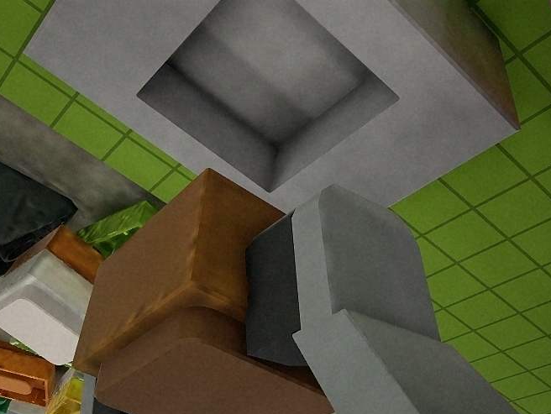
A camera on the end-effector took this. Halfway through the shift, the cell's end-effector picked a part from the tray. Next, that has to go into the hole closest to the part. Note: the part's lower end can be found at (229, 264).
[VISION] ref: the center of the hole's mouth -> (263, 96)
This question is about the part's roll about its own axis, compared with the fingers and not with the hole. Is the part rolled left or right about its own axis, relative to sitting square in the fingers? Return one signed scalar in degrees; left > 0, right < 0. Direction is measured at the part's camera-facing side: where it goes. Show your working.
Across its leading end, its midline runs from (147, 220) to (301, 302)
Square in the fingers, that would run from (146, 220) to (302, 302)
So it's rolled about 0°
Final answer: 0

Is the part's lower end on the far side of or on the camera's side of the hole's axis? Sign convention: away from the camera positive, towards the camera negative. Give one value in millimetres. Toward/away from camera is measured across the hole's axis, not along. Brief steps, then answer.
Leading end at (229, 264), hole at (263, 96)
Gap along the axis ≈ 29.0 mm
Pushed straight in, it lands at (253, 149)
Its miss has a component of 53.1 px away from the camera
Scale that way ≈ 4.3 px/mm
Offset = 53.1 / 4.3 = 12.3 mm
Final answer: +12.3

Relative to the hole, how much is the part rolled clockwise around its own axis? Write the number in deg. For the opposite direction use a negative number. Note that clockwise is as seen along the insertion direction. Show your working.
Across its leading end, its midline runs from (147, 220) to (301, 302)
Matched to the hole, that would run from (148, 219) to (300, 303)
So it's rolled about 1° counterclockwise
Final answer: -1

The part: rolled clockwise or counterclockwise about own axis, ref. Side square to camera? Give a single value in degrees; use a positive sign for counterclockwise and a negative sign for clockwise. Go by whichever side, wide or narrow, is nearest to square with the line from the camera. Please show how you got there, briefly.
Across its leading end, its midline runs from (147, 220) to (301, 302)
Square to the camera, that would run from (132, 253) to (326, 275)
So it's rolled about 34° clockwise
Final answer: -34

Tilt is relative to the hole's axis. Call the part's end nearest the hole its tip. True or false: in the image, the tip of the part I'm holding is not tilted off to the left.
False

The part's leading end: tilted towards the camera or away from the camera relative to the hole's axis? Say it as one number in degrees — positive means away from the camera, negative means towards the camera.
-2

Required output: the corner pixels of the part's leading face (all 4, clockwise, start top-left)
(98, 265), (208, 165), (371, 263), (244, 334)

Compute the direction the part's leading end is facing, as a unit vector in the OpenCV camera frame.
[0.09, -0.78, 0.62]

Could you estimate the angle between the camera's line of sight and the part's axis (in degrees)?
54
